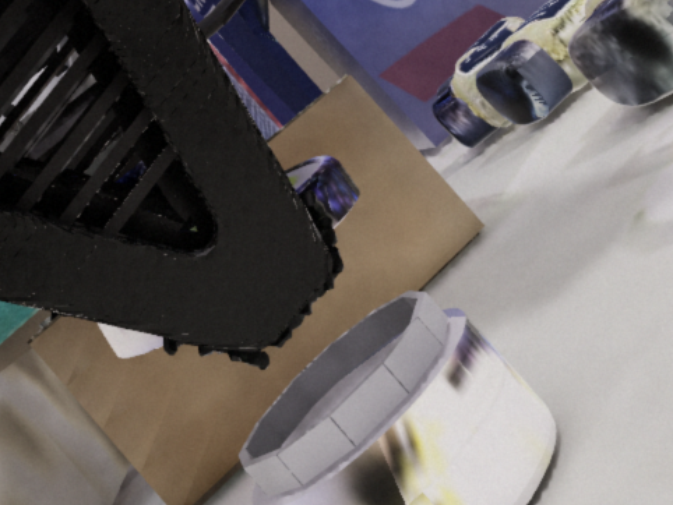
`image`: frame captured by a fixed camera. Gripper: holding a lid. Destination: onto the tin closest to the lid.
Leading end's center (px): (239, 270)
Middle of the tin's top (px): (330, 373)
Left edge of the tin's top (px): (236, 462)
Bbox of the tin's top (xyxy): [239, 289, 424, 467]
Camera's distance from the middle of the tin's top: 13.9 cm
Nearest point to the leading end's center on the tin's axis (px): (240, 269)
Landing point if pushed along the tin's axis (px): (329, 374)
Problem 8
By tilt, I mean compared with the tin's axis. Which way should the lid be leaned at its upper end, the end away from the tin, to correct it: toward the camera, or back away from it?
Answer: Back away from it
